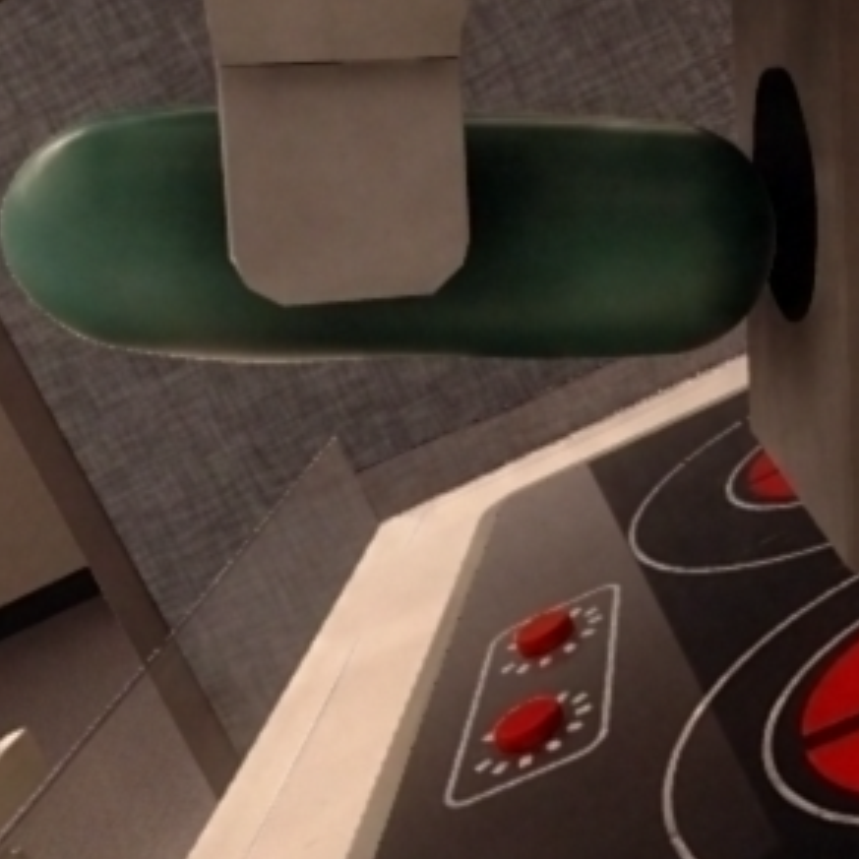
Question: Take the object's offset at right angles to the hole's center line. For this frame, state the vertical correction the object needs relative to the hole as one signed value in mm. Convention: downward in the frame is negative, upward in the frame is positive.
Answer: +4 mm
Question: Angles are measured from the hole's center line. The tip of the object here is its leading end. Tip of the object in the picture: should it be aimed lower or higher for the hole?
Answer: higher
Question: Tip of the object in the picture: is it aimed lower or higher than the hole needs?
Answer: lower
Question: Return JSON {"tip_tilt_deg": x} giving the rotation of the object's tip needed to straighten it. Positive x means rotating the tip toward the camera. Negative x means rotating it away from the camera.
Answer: {"tip_tilt_deg": 6}
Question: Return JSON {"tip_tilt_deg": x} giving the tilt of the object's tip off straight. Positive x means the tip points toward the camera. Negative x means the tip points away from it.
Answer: {"tip_tilt_deg": -6}
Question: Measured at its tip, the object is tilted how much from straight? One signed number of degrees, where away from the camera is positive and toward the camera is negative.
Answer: +6°
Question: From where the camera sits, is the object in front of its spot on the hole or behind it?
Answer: behind
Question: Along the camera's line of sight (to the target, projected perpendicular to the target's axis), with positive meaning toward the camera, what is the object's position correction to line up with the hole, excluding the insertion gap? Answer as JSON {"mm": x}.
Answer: {"mm": 2}
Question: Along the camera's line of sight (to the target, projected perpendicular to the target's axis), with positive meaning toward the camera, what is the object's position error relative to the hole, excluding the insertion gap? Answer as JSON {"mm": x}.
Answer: {"mm": -2}
